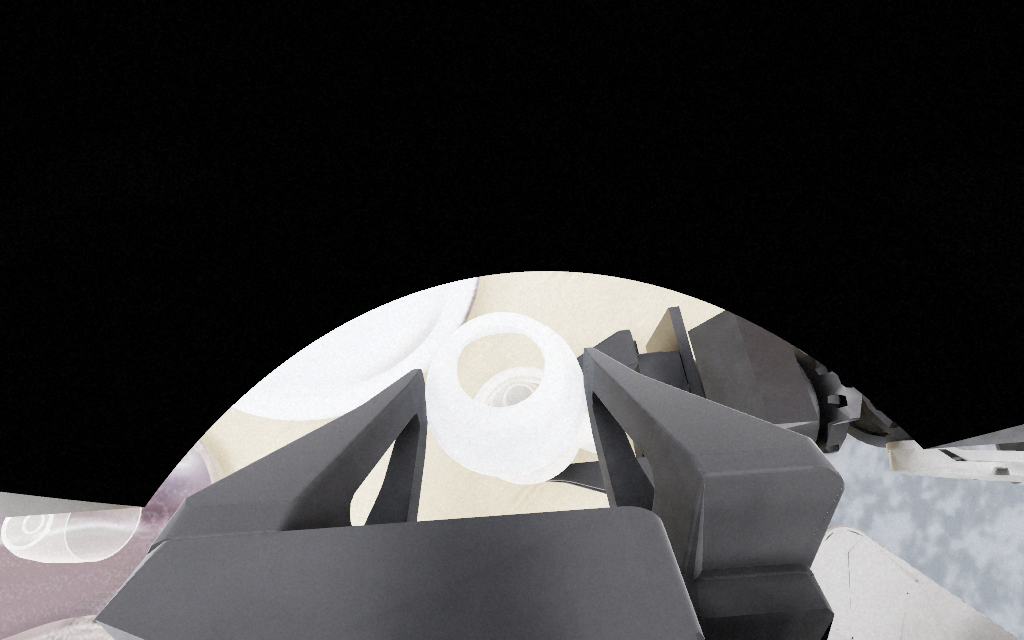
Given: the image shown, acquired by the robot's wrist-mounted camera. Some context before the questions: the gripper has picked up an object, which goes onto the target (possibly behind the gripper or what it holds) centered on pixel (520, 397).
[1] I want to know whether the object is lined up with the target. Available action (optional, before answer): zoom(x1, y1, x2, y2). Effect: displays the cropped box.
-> zoom(400, 270, 640, 510)
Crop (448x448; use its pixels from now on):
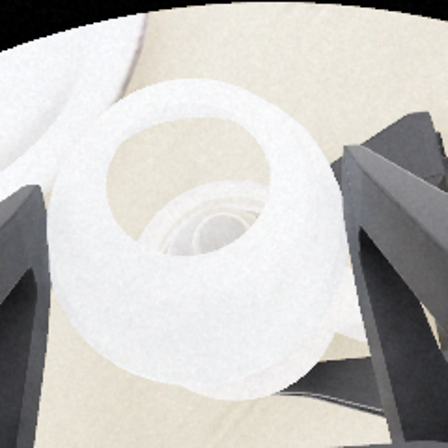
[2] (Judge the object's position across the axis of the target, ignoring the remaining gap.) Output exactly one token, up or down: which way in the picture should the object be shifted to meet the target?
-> up
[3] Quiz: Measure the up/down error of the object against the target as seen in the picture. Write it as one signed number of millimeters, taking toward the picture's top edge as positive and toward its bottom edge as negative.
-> -2.8 mm
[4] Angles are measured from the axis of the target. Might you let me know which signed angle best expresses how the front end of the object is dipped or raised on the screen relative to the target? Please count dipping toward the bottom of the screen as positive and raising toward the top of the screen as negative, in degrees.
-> +8°
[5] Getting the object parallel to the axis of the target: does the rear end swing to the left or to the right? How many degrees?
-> Right, 2 degrees
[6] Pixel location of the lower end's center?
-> (197, 233)
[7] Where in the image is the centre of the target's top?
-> (224, 238)
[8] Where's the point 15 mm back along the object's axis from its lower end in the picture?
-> (191, 198)
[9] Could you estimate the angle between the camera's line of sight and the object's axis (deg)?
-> 21 degrees
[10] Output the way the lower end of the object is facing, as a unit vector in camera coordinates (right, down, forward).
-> [0.05, 0.51, 0.86]
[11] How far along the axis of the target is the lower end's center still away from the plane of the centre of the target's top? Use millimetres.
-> Unclear when looking along the axis: roughly 2 to 19 mm. A side view would settle it.
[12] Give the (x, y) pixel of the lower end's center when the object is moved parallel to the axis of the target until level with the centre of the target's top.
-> (199, 252)
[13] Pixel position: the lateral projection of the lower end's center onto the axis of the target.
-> (224, 217)
